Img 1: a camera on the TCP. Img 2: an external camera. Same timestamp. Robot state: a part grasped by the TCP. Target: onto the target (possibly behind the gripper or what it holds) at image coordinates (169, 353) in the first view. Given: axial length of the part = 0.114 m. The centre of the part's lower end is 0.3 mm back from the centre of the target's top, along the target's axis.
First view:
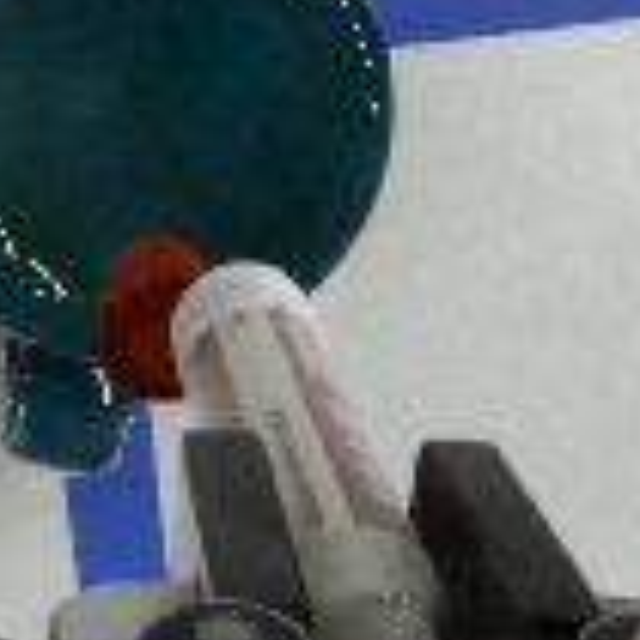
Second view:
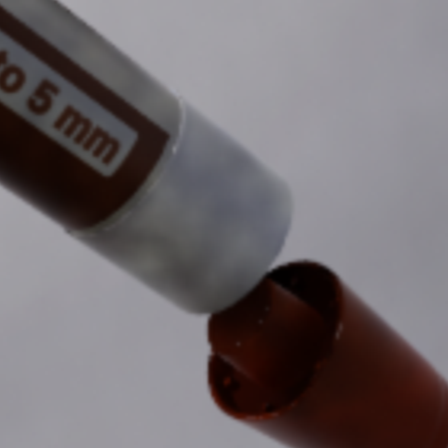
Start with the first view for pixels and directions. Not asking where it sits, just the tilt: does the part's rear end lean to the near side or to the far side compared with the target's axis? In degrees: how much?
near side, 1 degree
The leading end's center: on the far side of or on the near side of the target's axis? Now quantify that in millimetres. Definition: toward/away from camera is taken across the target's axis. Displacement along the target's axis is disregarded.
near side, 0.9 mm
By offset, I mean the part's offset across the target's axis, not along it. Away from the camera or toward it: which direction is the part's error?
Toward the camera.
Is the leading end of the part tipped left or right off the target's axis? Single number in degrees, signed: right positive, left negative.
-1
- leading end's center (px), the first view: (241,328)
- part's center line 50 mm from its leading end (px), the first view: (296,479)
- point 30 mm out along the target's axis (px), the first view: (189,444)
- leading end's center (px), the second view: (231,241)
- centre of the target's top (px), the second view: (237,312)
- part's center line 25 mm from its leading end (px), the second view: (55,113)
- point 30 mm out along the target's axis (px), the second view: (16,155)
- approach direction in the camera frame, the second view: [0.64, 0.53, 0.55]
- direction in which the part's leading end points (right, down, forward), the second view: [0.66, 0.53, 0.54]
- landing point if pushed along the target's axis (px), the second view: (233,243)
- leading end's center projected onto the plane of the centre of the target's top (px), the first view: (241,328)
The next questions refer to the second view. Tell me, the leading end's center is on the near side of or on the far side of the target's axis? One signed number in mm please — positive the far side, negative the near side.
7.8
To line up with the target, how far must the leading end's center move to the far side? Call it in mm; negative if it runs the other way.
-7.8
